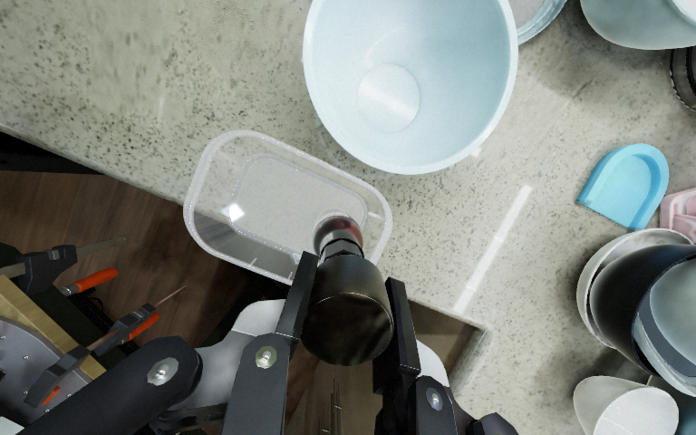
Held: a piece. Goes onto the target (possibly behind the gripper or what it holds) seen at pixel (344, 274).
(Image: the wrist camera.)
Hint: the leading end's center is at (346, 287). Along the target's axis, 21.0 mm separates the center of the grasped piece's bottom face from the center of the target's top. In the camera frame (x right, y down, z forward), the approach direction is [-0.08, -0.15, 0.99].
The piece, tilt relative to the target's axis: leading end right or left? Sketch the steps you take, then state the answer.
Leading end at (346, 287)
20 mm back along its center line: (346, 321)
If it were straight, that would be at (351, 312)
The difference has a component of 6.0 px left
At about 2.72 px/mm, that's 6.0 / 2.72 = 2.2 mm
Its rear end leans asin(2.2 / 20) = 6° that way, so its leading end points right
=> right

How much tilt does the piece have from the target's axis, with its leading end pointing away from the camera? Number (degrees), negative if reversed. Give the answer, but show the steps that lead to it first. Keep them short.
If it were straight, the piece would be seen about 27° from end-on
It's seen about 37° from end-on
Its rear end leans 37 - 27 = 10° away from the camera, so its leading end points towards the camera
=> -10

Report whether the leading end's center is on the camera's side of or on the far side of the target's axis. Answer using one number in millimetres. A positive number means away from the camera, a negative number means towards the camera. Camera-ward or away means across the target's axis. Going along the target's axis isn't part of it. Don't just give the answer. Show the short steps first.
Leading end at (346, 287), target at (344, 274)
Gap along the axis ≈ 21.0 mm
Pushed straight on, it lands at (343, 269)
Its miss has a component of 5.3 px towards the camera
Scale that way ≈ 1.7 px/mm
Offset = 5.3 / 1.7 = 3.1 mm
=> -3.1

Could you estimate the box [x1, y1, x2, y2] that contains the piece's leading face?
[309, 254, 384, 316]

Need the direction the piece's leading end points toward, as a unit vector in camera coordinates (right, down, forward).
[0.00, -0.33, 0.95]

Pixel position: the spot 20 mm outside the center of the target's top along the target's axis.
(346, 292)

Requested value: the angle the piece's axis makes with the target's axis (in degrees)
12°
